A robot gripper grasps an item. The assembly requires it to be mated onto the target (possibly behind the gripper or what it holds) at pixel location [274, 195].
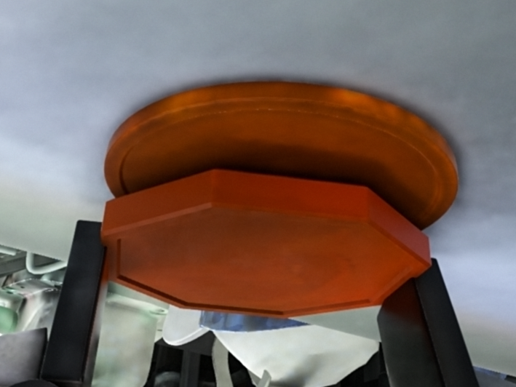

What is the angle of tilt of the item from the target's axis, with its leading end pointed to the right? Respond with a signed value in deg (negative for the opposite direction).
-1
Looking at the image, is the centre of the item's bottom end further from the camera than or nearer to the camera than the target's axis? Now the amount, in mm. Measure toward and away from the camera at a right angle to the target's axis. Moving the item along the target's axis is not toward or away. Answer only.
16.9 mm further
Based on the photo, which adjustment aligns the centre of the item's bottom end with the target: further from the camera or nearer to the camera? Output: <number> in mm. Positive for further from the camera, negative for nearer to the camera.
-16.9
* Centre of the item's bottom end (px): (257, 241)
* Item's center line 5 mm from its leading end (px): (256, 263)
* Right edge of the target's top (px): (454, 205)
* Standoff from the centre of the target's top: 3.0 mm
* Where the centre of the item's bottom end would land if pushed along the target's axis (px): (257, 228)
